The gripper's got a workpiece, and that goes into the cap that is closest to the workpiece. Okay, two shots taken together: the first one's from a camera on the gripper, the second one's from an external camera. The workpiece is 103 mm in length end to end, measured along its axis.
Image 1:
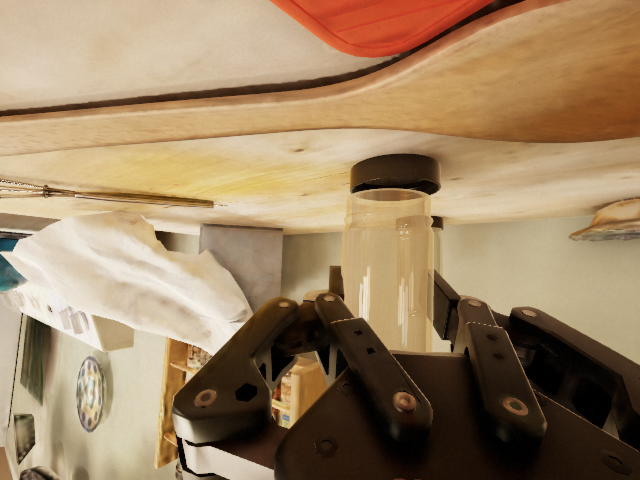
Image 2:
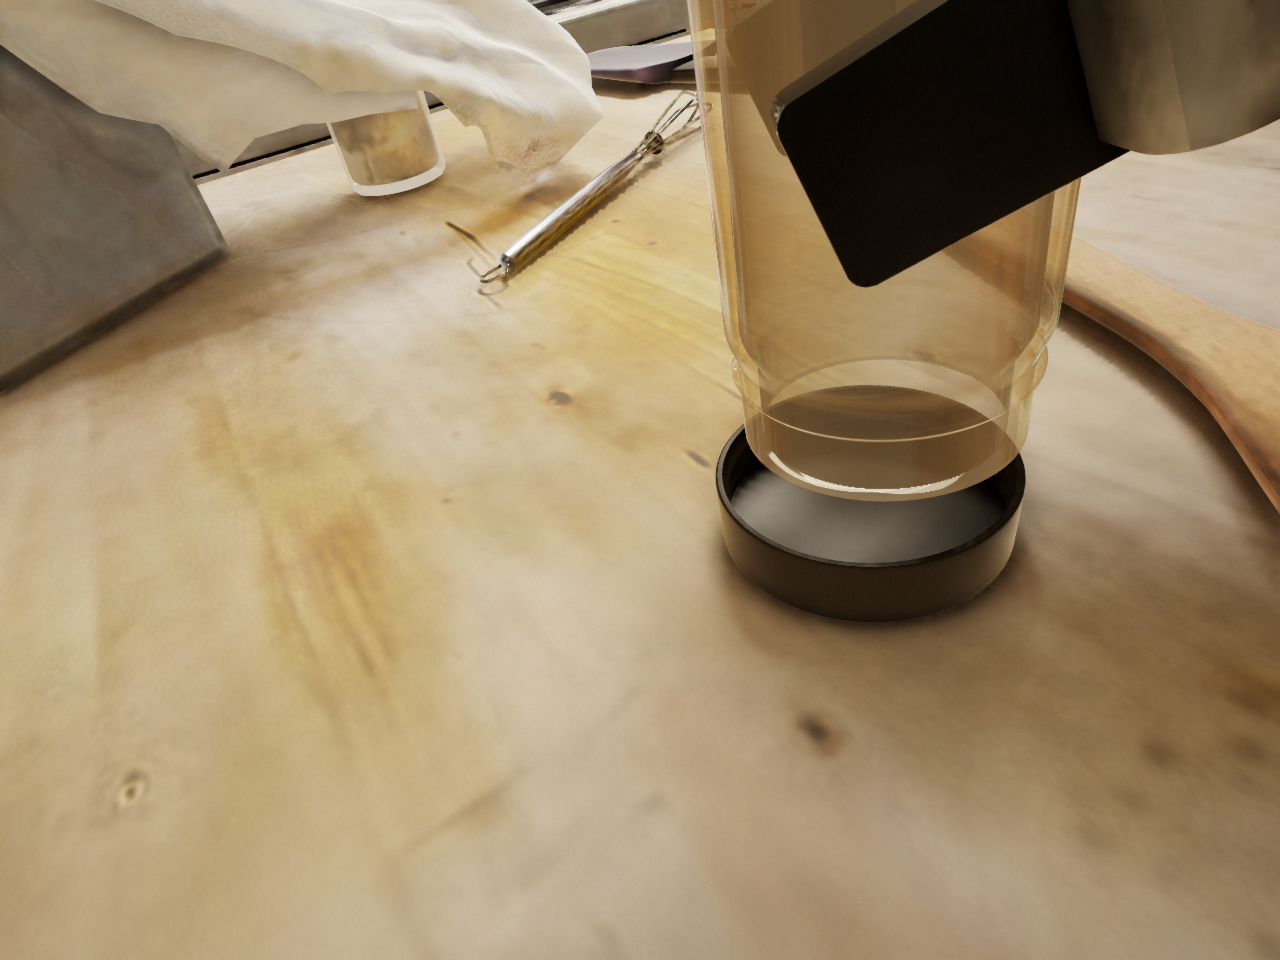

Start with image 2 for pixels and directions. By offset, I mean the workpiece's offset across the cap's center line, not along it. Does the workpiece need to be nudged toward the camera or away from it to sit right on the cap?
Toward it
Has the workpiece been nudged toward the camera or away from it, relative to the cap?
Away from it
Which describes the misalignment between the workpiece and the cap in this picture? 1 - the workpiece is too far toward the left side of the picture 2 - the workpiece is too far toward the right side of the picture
2
